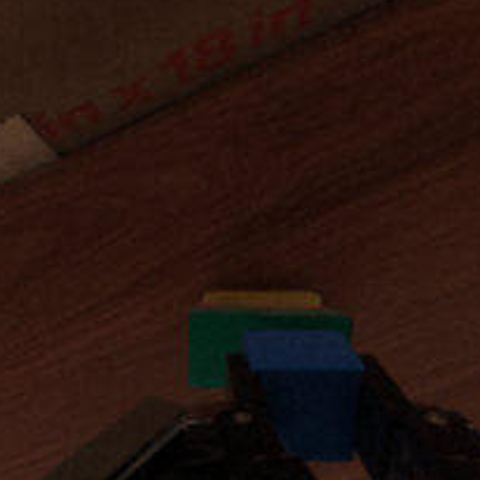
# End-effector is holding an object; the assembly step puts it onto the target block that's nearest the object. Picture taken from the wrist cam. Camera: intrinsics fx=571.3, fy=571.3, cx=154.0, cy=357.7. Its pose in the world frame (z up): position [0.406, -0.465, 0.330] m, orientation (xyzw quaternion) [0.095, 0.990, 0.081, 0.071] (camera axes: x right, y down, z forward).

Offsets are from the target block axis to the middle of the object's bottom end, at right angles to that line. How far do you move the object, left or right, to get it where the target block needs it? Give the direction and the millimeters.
4 mm left
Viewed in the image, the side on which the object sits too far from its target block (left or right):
Right
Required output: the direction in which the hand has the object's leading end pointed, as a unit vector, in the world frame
[0.03, -0.25, -0.97]
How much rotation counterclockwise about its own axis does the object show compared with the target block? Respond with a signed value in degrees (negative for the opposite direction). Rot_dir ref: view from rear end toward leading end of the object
0
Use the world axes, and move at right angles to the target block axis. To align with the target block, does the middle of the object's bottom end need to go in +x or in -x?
+x
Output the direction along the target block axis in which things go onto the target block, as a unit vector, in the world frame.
[0.00, 0.00, -1.00]
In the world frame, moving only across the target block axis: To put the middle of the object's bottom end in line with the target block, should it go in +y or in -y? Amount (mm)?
-y, 1 mm
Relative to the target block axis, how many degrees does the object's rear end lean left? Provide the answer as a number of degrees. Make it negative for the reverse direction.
-4
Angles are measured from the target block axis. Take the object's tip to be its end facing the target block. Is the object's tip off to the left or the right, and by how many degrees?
The left, 4°
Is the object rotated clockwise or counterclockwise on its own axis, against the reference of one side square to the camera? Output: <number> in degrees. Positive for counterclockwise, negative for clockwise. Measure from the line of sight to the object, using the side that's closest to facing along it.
-23
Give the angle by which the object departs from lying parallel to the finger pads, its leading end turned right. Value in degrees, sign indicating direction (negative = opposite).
0
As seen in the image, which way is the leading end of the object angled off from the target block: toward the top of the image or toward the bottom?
top
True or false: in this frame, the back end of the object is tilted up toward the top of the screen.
False
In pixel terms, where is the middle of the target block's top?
(268, 353)
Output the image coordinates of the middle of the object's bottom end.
(287, 372)
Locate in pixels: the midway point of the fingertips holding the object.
(294, 383)
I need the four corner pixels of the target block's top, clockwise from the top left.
(189, 312), (354, 316), (349, 394), (187, 388)
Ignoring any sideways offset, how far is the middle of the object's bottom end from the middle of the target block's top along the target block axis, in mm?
Can't tell exactly when looking along the axis: about 22 to 45 mm. A side view would settle it.
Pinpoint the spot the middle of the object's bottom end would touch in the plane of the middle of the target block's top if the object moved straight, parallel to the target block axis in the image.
(278, 355)
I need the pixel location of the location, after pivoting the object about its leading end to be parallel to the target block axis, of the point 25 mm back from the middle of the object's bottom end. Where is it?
(296, 390)
